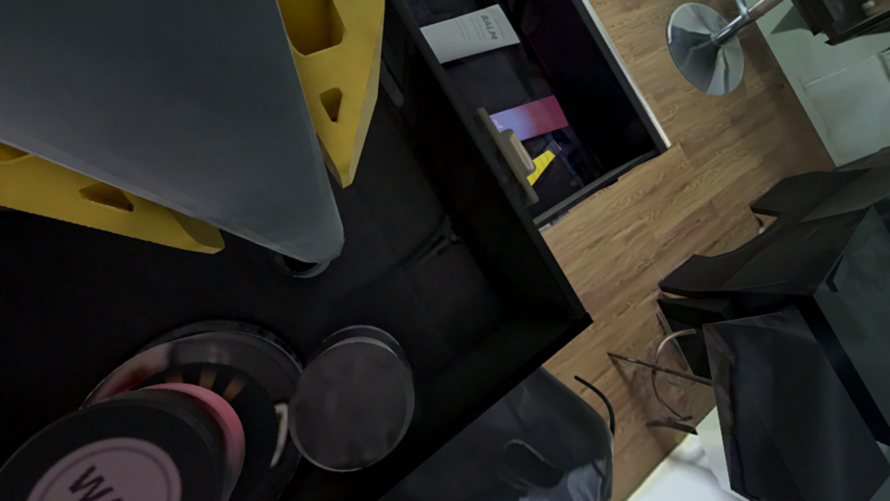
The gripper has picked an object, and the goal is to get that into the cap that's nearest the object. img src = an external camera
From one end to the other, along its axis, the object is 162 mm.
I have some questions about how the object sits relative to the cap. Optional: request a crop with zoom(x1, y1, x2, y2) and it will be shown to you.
zoom(220, 160, 400, 340)
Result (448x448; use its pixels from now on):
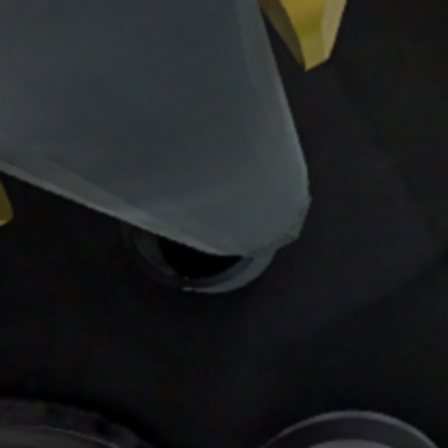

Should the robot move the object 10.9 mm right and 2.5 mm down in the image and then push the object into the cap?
No. That move goes the wrong way. Shift the object 10.9 mm left and 2.5 mm down in the image. Then guide it straight in.
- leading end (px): (251, 203)
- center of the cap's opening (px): (195, 219)
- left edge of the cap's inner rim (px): (130, 217)
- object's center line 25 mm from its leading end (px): (223, 174)
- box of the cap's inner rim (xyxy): [130, 162, 257, 278]
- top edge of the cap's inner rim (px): (199, 162)
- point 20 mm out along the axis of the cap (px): (166, 202)
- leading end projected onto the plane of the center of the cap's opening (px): (257, 209)
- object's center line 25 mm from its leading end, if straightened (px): (225, 176)
